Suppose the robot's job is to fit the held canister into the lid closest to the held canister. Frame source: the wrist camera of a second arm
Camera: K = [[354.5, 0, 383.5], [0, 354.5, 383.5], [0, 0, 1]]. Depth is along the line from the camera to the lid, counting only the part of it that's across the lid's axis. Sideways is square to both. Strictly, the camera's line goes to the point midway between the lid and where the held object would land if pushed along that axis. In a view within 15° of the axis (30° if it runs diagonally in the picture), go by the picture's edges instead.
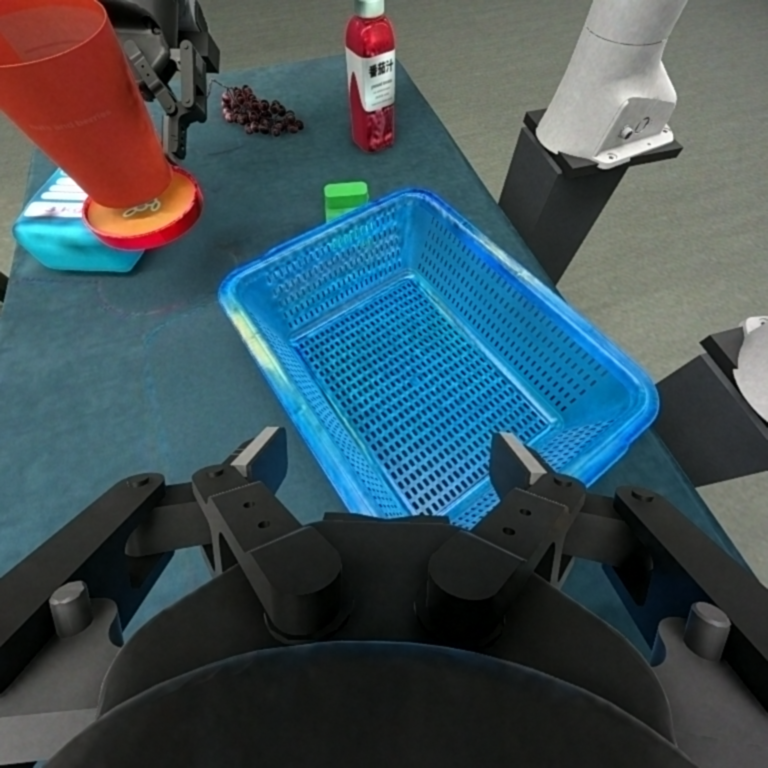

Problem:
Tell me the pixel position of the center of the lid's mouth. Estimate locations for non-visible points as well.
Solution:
(140, 198)

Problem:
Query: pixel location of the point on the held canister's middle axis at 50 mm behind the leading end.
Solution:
(96, 129)

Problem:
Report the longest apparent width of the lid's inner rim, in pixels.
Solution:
114 px

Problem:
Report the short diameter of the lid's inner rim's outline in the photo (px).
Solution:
65 px

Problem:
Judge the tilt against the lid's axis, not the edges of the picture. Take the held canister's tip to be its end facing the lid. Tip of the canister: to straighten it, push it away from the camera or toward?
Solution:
Toward

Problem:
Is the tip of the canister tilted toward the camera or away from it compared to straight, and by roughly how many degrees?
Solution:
Away from the camera, 2°

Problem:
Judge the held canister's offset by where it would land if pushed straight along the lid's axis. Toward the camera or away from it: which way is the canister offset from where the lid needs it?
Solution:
Away

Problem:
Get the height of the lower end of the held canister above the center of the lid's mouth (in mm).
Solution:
11 mm

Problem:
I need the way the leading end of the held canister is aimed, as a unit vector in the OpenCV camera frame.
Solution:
[-0.01, 0.42, 0.91]

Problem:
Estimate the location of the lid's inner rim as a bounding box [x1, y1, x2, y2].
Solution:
[84, 165, 193, 235]

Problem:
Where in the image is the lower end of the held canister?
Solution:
(131, 181)

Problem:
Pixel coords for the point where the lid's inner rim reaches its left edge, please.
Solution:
(86, 220)

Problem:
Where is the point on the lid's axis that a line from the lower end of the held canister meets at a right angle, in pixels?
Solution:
(133, 188)
